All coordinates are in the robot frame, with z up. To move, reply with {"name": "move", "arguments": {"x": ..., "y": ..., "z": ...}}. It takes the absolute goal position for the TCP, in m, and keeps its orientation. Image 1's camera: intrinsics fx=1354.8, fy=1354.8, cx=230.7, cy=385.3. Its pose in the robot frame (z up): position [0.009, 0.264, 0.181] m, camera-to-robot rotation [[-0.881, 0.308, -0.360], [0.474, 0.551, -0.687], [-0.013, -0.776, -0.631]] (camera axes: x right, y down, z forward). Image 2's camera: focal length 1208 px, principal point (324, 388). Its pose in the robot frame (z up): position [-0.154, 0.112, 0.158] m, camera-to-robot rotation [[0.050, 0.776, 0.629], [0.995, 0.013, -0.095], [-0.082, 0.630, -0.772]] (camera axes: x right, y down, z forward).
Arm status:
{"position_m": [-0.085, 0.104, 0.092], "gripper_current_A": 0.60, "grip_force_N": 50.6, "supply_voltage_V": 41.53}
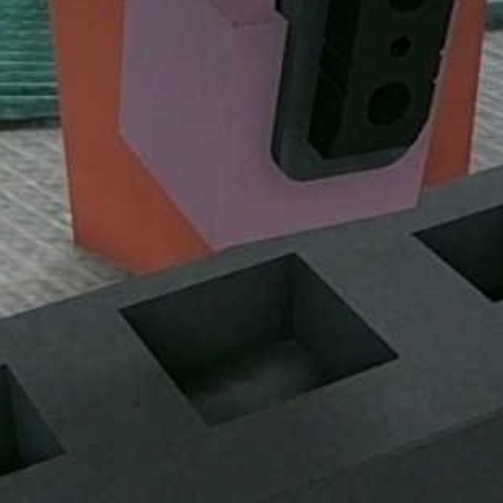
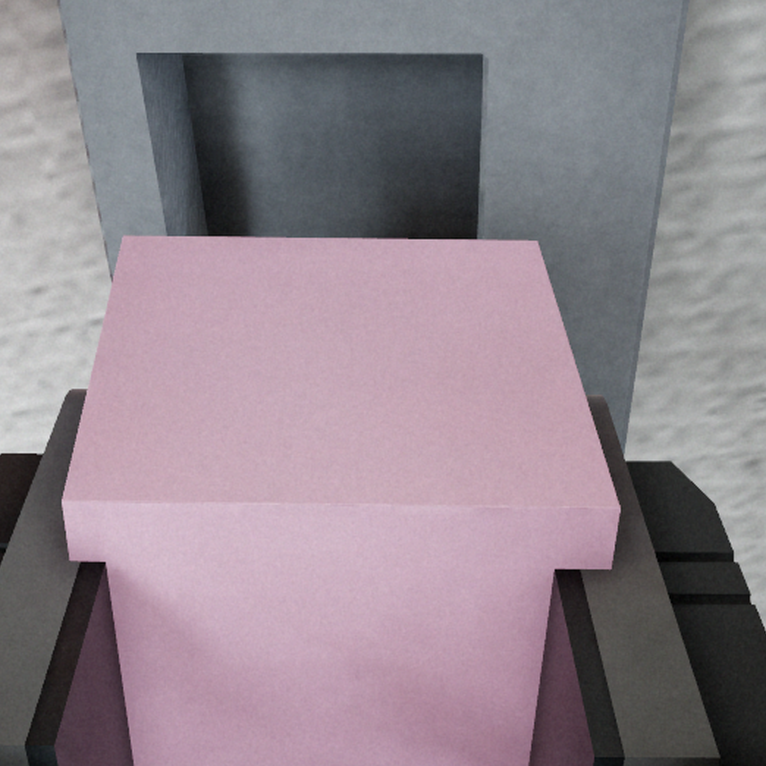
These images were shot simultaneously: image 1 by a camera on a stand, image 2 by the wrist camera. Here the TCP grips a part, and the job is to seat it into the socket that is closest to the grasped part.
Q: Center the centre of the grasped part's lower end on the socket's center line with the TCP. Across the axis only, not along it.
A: {"name": "move", "arguments": {"x": -0.086, "y": 0.100, "z": 0.092}}

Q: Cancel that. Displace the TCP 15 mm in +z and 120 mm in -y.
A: {"name": "move", "arguments": {"x": -0.085, "y": -0.016, "z": 0.107}}
